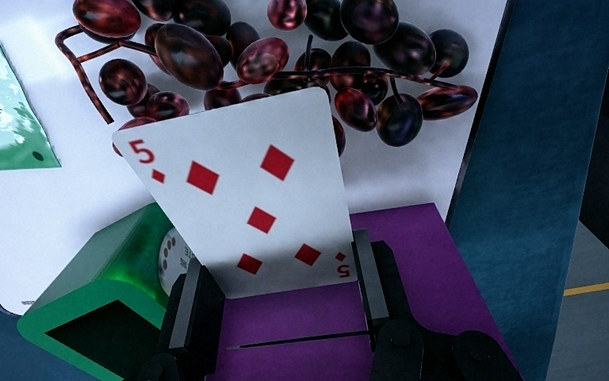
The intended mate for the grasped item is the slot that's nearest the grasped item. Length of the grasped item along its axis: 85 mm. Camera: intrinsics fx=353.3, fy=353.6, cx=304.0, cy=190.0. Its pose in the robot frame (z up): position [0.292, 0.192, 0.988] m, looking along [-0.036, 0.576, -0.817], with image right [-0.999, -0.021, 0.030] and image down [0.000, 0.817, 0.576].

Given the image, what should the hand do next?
Tilt the grasped item's tail end 4° right and 7° away from the camera, pivoting on its leading end. Shift the grasped item 1 mm right and 14 mm toward the camera. Then slide it straight in.
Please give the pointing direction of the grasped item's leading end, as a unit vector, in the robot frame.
[-0.23, 0.96, -0.14]
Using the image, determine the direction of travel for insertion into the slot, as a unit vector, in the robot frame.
[-0.19, 0.98, 0.00]
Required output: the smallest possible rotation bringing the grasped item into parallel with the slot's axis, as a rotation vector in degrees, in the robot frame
[8, 2, -2]
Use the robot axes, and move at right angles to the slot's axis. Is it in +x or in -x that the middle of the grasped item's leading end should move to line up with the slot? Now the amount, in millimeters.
-x, 4 mm
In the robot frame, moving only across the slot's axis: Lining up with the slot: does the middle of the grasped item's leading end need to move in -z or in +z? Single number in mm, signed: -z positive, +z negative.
-13
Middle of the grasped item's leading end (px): [291, 289]
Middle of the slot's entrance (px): [308, 338]
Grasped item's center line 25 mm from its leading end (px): [276, 253]
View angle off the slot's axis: 33°
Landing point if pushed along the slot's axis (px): [298, 312]
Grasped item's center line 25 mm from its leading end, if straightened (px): [278, 246]
